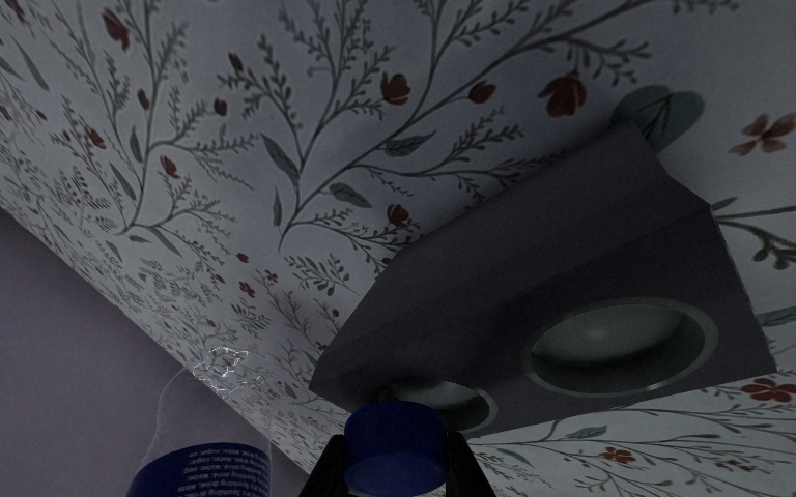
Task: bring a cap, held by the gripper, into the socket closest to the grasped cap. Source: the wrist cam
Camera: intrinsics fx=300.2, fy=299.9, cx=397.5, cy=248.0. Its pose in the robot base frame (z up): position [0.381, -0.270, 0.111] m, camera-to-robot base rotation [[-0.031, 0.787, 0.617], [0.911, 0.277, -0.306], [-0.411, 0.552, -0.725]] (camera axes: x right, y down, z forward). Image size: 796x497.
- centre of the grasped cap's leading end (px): (395, 429)
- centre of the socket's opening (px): (432, 408)
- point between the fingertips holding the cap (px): (397, 453)
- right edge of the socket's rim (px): (488, 414)
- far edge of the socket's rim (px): (429, 431)
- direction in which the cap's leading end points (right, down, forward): [-0.03, -0.53, 0.85]
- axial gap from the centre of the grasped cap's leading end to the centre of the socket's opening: 7.1 mm
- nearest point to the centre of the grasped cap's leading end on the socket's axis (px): (432, 433)
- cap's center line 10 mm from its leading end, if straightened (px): (390, 468)
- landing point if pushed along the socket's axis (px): (397, 404)
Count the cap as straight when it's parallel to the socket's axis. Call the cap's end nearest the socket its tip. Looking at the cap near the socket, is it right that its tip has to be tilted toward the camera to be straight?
Yes
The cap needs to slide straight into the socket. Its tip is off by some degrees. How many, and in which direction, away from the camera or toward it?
6 degrees, away from the camera.
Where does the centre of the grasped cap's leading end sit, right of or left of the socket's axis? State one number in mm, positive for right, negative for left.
-11.0
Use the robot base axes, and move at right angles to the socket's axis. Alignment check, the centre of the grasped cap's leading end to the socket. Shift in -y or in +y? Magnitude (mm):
+y, 10.4 mm
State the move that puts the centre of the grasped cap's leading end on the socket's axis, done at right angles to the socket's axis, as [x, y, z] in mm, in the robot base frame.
[-0.7, 10.4, -3.3]
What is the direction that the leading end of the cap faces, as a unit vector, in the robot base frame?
[0.10, -0.43, -0.90]
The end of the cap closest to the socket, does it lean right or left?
It leans left.
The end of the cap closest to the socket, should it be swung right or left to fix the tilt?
It should be swung right.
